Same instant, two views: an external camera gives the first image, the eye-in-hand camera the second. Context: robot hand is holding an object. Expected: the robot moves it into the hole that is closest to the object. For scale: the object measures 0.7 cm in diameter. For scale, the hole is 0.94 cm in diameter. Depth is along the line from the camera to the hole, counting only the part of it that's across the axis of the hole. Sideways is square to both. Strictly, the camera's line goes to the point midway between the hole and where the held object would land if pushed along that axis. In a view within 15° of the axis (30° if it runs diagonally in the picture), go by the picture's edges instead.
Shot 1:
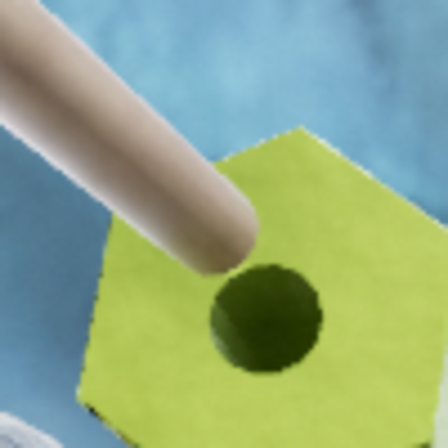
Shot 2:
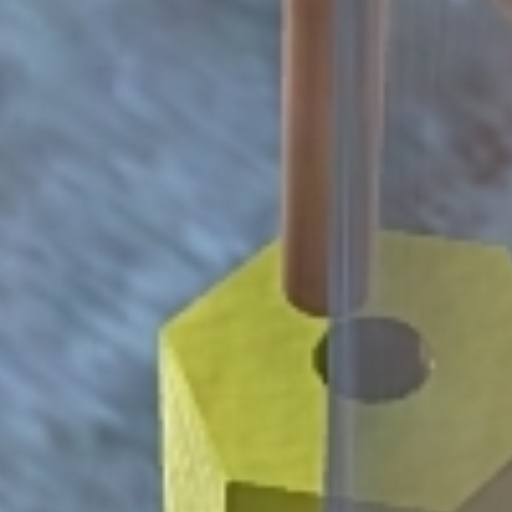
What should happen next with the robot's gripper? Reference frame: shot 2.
Swing the object's back end 10° away from the viewer, pivoting on its bottom. Shift the object 4 mm to the right and 2 mm away from the viewer. Then guide it straight in.
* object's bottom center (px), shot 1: (218, 234)
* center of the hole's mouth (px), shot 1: (265, 319)
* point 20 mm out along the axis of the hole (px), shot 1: (219, 239)
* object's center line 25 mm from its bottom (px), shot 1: (77, 113)
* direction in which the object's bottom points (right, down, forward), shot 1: [0.40, 0.20, 0.89]
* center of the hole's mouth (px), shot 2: (373, 359)
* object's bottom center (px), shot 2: (327, 285)
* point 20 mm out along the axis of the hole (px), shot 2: (382, 179)
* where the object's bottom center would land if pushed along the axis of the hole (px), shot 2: (324, 376)
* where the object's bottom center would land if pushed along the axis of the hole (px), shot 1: (242, 276)
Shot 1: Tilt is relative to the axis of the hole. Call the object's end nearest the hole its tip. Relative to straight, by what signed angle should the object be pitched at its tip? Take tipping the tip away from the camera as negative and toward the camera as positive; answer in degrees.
-5°
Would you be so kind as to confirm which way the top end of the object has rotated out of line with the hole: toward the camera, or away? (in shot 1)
Away
